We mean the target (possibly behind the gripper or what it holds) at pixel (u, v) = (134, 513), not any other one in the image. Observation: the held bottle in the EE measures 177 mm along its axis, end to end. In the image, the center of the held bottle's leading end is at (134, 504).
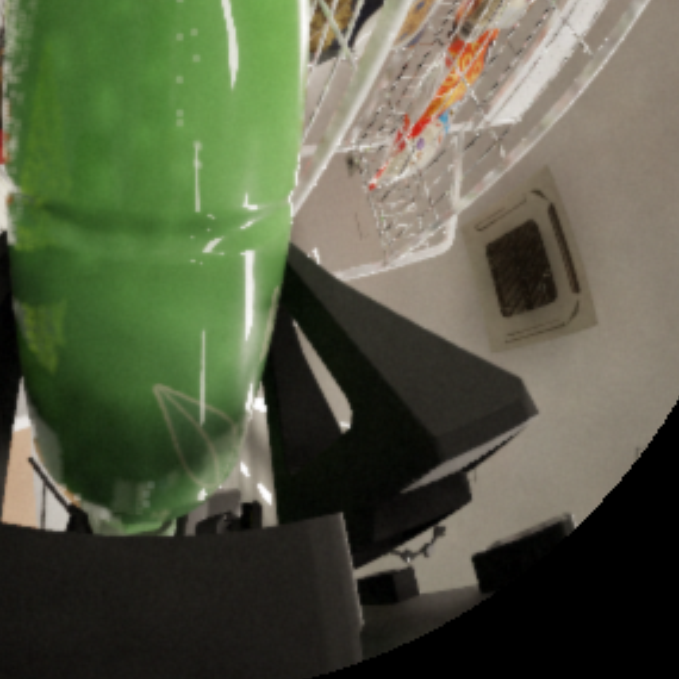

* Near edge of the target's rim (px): (138, 541)
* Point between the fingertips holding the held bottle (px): (143, 239)
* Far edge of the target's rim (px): (131, 487)
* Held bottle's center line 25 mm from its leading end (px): (136, 469)
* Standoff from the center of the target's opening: 5.8 mm
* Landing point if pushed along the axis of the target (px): (135, 513)
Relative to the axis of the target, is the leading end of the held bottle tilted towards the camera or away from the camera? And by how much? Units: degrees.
10° away
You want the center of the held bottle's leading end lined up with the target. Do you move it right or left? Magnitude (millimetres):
0.3 mm left
